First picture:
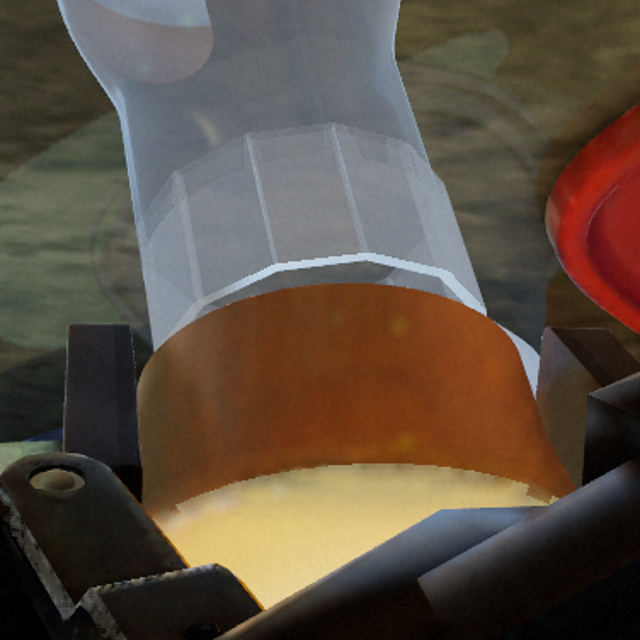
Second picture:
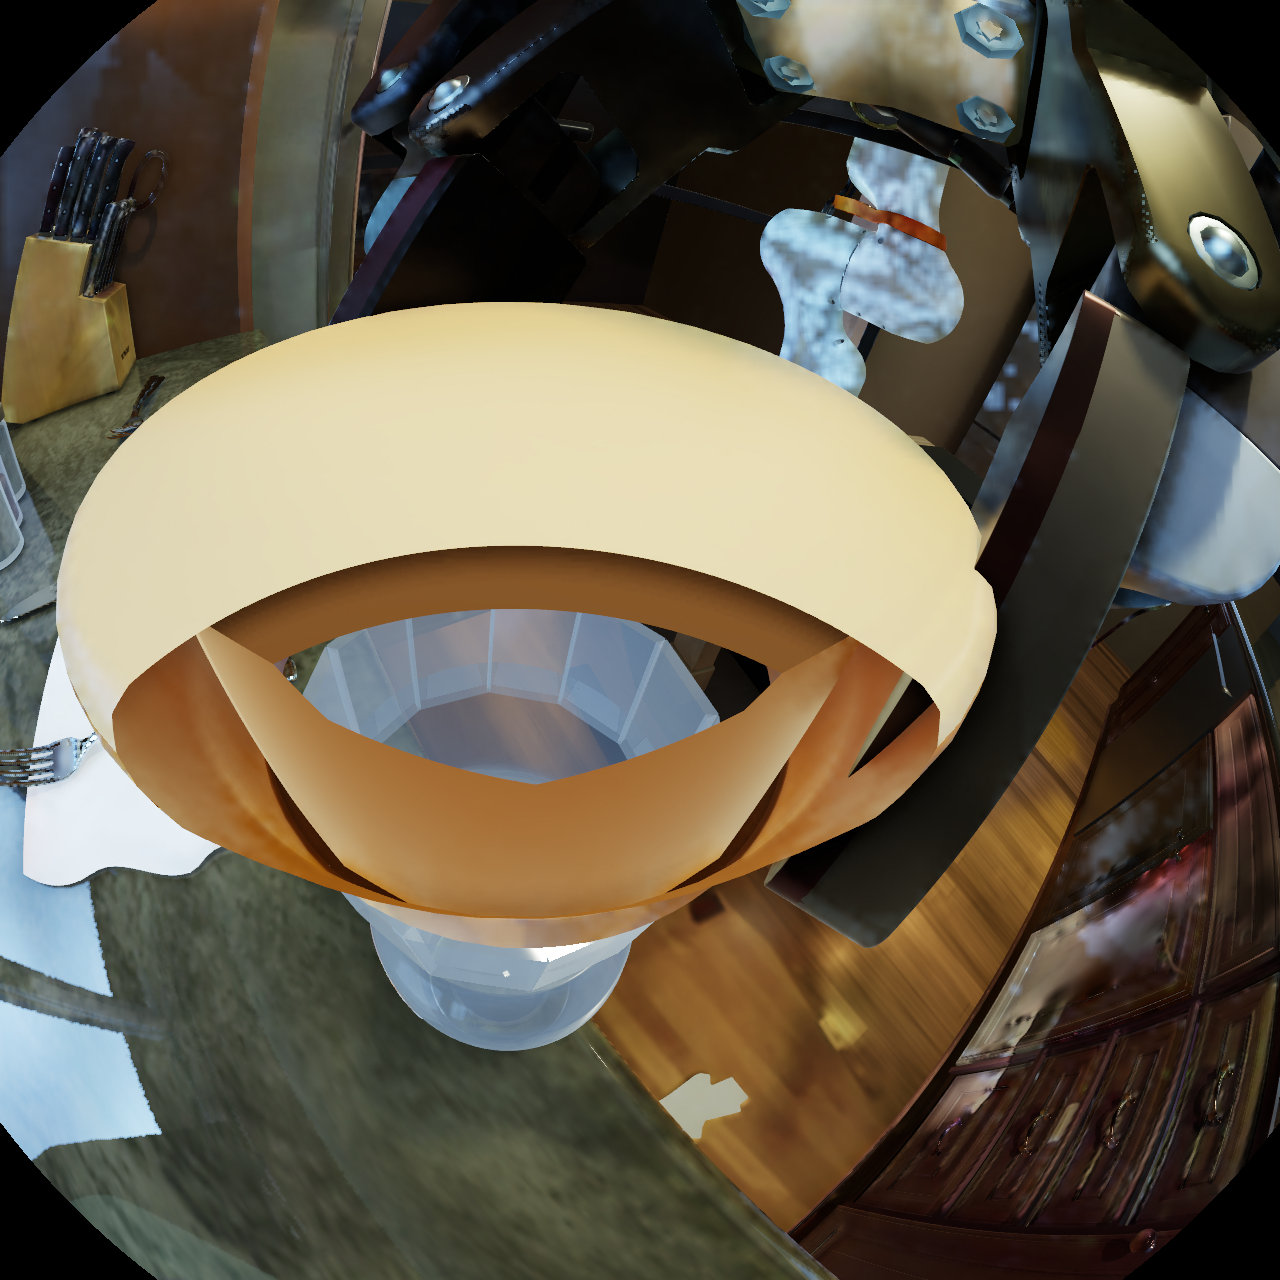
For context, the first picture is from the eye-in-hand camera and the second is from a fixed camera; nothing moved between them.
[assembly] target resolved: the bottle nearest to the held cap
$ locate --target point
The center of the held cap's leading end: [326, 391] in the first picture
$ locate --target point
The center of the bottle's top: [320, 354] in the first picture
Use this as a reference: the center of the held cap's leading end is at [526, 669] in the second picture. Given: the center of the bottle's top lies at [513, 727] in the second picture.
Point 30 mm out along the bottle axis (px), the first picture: [373, 585]
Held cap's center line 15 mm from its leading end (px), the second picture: [531, 513]
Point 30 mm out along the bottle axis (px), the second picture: [560, 403]
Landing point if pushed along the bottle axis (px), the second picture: [521, 713]
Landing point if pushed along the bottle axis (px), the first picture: [316, 347]
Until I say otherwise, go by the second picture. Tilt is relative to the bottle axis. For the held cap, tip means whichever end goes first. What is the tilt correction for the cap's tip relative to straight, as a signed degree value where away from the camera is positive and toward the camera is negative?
+2°
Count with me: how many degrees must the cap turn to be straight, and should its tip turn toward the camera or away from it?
2 degrees, away from the camera.
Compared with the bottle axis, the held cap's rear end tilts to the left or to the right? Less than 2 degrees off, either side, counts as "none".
Left
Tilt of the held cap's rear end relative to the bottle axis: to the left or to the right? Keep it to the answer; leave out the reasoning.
Left
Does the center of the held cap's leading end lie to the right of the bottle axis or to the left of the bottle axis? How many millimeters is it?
Right, 0.6 mm
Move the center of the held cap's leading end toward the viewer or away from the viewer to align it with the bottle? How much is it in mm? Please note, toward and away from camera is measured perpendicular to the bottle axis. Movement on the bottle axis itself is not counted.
Toward, 1.6 mm
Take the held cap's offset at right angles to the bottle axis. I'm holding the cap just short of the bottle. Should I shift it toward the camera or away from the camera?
I should shift it toward the camera.
